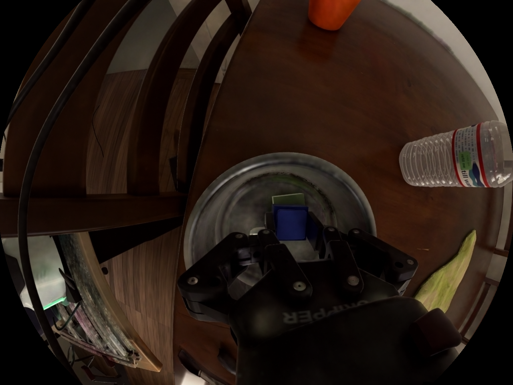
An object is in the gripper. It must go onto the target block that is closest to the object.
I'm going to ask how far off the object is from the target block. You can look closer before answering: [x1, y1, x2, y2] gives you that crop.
[240, 170, 340, 270]
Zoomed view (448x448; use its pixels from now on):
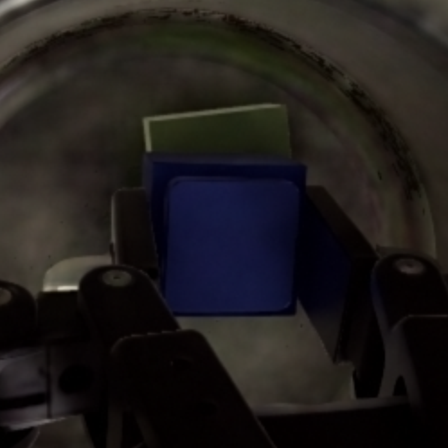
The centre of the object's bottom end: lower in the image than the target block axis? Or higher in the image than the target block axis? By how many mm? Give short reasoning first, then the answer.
Leading end at (210, 223), target block at (225, 184)
Gap along the axis ≈ 1.1 mm
Pushed straight on, it lands at (209, 222)
Its miss has a component of 38.3 px toward the bottom of the picture
Scale that way ≈ 4.41 px/mm
Offset = 38.3 / 4.41 = 8.7 mm
=> Lower, 8.7 mm
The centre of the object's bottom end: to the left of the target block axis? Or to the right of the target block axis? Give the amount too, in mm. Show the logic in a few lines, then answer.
Leading end at (210, 223), target block at (225, 184)
Gap along the axis ≈ 1.1 mm
Pushed straight on, it lands at (209, 222)
Its miss has a component of 15.1 px left
Scale that way ≈ 4.4 px/mm
Offset = 15.1 / 4.4 = 3.4 mm
=> Left, 3.4 mm
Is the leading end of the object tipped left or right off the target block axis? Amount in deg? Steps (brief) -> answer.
Leading end at (210, 223)
20 mm back along its center line: (228, 242)
If it were straight, that would be at (224, 242)
The difference has a component of 3.9 px right
At about 4.95 px/mm, that's 3.9 / 4.95 = 0.8 mm
Its rear end leans asin(0.8 / 20) = 2° that way, so its leading end points left
=> Left, 2 deg
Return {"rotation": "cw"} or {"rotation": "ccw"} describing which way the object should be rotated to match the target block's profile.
{"rotation": "ccw"}
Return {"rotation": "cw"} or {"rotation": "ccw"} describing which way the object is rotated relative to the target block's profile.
{"rotation": "cw"}
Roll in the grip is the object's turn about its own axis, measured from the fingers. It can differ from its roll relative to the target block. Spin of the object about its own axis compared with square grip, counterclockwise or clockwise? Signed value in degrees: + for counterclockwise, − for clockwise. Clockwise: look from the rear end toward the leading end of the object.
-1
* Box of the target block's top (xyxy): [147, 105, 299, 261]
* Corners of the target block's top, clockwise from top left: (147, 120), (288, 105), (299, 244), (161, 261)
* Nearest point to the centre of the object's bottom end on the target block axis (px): (226, 184)
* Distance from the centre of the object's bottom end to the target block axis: 9.3 mm
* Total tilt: 2 deg
